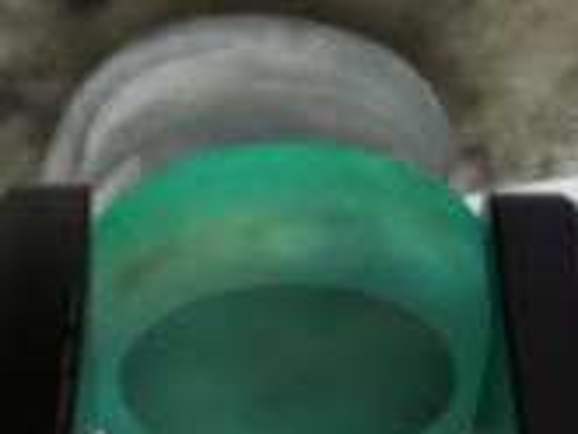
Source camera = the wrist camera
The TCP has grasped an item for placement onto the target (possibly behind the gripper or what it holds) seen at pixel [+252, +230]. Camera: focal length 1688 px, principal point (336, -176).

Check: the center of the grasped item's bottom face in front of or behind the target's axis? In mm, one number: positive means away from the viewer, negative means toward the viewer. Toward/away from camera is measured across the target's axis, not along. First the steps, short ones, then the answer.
Leading end at (287, 275), target at (252, 230)
Gap along the axis ≈ 5.5 mm
Pushed straight on, it lands at (288, 215)
Its miss has a component of 15.7 px toward the viewer
Scale that way ≈ 8.14 px/mm
Offset = 15.7 / 8.14 = 1.9 mm
Answer: -1.9
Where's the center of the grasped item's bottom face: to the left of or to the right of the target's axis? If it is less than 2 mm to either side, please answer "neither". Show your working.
Leading end at (287, 275), target at (252, 230)
Gap along the axis ≈ 5.5 mm
Pushed straight on, it lands at (288, 215)
Its miss has a component of 36.1 px to the right
Scale that way ≈ 13.04 px/mm
Offset = 36.1 / 13.04 = 2.8 mm
Answer: Right
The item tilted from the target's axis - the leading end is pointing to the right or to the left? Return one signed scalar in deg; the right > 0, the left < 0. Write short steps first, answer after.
Leading end at (287, 275)
10 mm back along its center line: (288, 396)
If it were straight, that would be at (286, 396)
The difference has a component of 1.7 px to the right
At about 14.43 px/mm, that's 1.7 / 14.43 = 0.1 mm
Its tail end leans asin(0.1 / 10) = 1° that way, so its leading end points to the left
Answer: -1
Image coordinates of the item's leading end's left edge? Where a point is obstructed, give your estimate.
(78, 275)
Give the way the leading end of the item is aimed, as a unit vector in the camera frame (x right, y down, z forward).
[-0.03, -0.64, 0.77]
